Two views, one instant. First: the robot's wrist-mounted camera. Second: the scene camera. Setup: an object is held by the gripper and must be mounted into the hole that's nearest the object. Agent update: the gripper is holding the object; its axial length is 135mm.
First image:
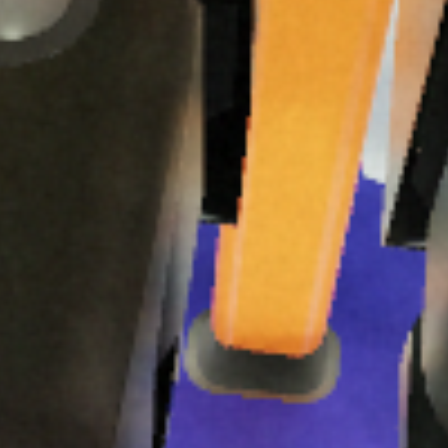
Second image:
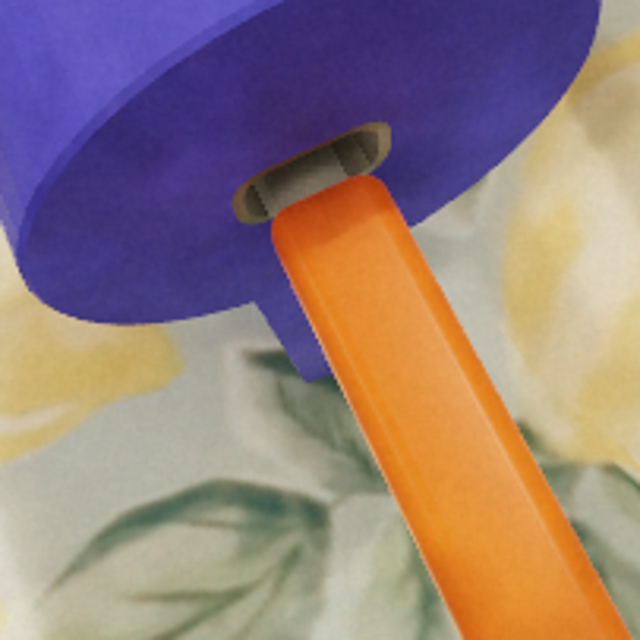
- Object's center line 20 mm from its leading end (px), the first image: (284, 213)
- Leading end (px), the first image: (267, 330)
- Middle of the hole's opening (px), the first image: (263, 353)
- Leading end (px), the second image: (319, 199)
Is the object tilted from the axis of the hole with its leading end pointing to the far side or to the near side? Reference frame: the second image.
Far side
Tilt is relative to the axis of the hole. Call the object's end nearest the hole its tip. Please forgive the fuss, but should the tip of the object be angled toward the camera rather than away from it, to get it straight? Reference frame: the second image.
Yes
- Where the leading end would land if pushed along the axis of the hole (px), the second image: (311, 183)
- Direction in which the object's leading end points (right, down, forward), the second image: [-0.36, -0.86, 0.37]
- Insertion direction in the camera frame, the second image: [-0.38, -0.88, 0.30]
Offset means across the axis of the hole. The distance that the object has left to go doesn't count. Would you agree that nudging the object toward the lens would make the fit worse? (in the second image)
No
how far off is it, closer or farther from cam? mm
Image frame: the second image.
farther, 1.5 mm
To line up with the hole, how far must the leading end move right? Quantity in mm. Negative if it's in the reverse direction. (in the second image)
0.3
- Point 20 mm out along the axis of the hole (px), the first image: (279, 224)
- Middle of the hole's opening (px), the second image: (312, 175)
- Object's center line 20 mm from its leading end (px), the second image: (418, 392)
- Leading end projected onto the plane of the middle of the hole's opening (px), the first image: (265, 341)
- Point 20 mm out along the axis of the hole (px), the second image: (412, 372)
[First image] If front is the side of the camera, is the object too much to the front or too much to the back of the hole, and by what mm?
Too much to the back, 1.5 mm.
